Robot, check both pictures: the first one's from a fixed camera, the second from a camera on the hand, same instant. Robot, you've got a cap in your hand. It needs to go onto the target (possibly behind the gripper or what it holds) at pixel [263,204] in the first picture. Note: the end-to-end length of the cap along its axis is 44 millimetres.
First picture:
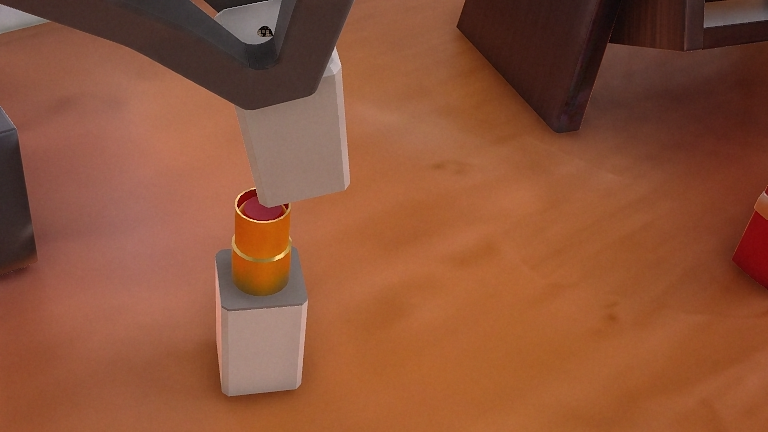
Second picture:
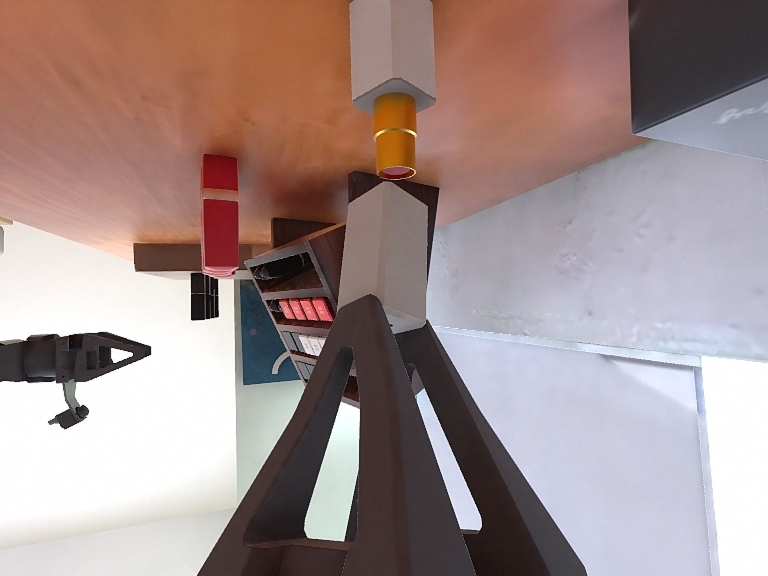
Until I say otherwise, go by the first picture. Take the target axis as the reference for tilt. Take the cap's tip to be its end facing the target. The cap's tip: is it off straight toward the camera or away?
Away, by 20°.

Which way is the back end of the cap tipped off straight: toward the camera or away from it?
The back end is tipped toward the camera.

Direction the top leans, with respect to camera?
Toward the camera.

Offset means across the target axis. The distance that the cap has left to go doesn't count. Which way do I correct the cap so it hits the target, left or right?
left

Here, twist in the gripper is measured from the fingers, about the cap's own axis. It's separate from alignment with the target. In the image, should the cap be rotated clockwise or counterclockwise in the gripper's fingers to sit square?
clockwise

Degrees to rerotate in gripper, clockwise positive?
+3°

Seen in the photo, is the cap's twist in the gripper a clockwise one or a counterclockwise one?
It's a counterclockwise twist.

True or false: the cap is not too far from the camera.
False

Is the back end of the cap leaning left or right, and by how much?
Left, 8°

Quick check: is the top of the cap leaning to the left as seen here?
Yes.

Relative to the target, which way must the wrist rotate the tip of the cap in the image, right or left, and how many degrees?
Left, 8 degrees
